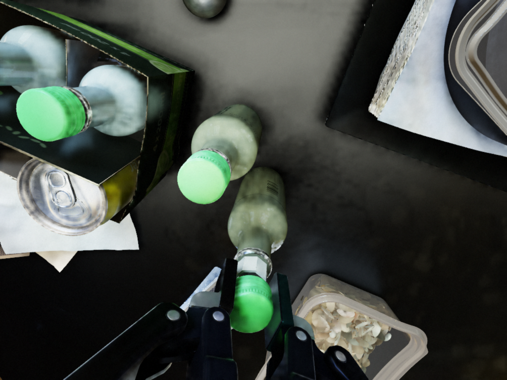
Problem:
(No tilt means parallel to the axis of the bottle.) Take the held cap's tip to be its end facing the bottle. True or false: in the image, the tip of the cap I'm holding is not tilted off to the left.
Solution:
False
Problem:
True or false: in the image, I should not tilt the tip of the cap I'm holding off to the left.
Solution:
True
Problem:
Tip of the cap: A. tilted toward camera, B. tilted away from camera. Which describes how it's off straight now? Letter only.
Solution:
B
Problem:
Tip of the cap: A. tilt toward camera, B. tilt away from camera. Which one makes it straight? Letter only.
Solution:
A
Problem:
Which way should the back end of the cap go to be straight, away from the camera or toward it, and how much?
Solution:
Away from the camera, 5 degrees.
